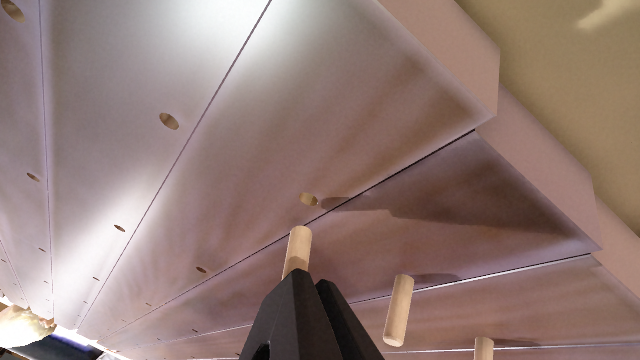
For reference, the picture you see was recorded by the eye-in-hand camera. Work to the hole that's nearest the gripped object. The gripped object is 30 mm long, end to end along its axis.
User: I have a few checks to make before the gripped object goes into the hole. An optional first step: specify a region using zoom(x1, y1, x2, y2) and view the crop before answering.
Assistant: zoom(230, 170, 360, 300)
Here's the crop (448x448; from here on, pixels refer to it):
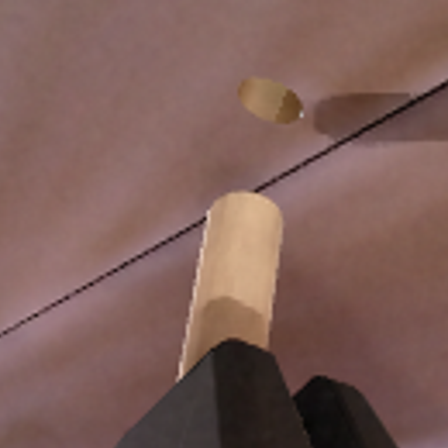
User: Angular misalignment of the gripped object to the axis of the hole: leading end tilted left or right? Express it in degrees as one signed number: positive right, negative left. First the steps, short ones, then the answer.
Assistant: Leading end at [247, 208]
10 mm back along its center line: [228, 330]
If it were straight, that would be at [196, 323]
The difference has a component of 31.3 px right
At about 14.23 px/mm, that's 31.3 / 14.23 = 2.2 mm
Its rear end leans asin(2.2 / 10) = 13° that way, so its leading end points left
Final answer: -13
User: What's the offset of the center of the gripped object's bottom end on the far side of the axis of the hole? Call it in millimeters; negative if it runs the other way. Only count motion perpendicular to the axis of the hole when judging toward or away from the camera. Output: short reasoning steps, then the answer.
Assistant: Leading end at [247, 208], hole at [270, 100]
Gap along the axis ≈ 7.4 mm
Pushed straight in, it lands at [281, 131]
Its miss has a component of 23.8 px to the far side
Scale that way ≈ 7.06 px/mm
Offset = 23.8 / 7.06 = 3.4 mm
Final answer: 3.4
